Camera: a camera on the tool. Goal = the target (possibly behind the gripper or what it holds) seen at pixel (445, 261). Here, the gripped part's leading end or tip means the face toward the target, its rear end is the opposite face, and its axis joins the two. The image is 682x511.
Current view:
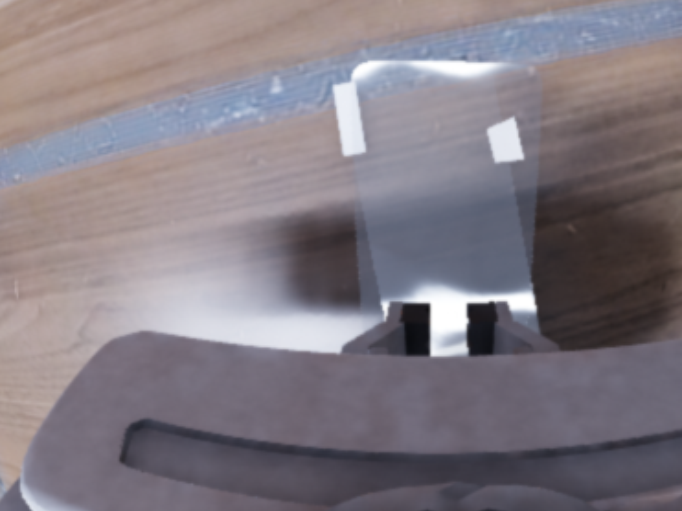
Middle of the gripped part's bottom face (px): (444, 282)
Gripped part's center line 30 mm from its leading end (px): (445, 330)
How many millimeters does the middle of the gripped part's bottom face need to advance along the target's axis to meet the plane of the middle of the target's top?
Unclear when looking along the axis: about 5 to 26 mm. A look from the side would help.
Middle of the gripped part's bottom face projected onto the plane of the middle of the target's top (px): (445, 270)
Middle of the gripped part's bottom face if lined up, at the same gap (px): (445, 272)
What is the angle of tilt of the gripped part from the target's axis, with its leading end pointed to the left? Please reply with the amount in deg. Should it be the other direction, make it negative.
0.3
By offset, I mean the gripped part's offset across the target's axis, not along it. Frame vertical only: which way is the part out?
Toward the bottom
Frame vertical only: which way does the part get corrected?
Toward the top
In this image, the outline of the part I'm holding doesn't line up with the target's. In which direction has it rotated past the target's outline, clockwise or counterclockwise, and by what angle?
Clockwise, 10.9°.
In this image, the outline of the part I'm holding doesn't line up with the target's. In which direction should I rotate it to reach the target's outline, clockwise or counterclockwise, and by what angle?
Counterclockwise, 10.9°.
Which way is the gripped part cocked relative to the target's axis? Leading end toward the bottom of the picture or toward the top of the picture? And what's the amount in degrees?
Up, 16.0°
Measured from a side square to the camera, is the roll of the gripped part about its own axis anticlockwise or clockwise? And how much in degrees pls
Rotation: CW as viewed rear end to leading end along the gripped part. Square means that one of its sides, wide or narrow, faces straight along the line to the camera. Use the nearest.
Clockwise, 0.5°
